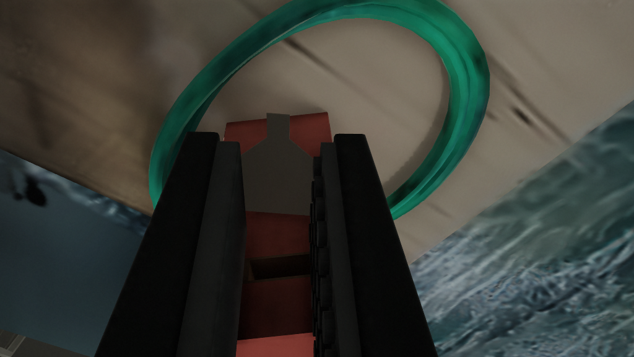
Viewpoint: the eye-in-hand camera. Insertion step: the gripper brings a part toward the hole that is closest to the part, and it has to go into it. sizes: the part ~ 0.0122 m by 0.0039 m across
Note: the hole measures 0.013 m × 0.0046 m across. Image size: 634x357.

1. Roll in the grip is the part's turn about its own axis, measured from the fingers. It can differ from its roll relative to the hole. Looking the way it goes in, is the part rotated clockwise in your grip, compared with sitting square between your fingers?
Yes
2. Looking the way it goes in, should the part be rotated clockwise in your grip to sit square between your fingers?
No
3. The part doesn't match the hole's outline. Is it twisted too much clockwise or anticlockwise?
clockwise
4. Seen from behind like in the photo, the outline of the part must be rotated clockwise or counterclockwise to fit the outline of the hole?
counterclockwise
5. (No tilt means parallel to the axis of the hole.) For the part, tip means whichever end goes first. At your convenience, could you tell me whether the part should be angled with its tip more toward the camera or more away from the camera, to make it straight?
Toward
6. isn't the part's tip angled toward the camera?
no
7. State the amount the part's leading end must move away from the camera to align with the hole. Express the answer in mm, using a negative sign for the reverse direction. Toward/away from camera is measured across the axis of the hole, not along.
0.0
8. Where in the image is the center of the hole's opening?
[284, 266]
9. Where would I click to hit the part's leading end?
[277, 220]
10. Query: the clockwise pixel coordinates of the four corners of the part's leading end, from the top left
[242, 209], [315, 214], [314, 231], [237, 226]
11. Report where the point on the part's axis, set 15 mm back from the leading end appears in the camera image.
[276, 145]
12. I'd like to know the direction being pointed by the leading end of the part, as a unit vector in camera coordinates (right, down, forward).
[-0.05, 0.76, 0.64]
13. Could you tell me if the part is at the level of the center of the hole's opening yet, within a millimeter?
No
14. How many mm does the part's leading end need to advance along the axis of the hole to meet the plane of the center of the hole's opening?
11.6 mm
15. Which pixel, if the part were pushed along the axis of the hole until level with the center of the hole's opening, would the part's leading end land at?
[286, 266]
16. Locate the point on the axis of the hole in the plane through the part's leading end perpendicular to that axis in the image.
[275, 220]
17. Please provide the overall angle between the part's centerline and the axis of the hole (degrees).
8°
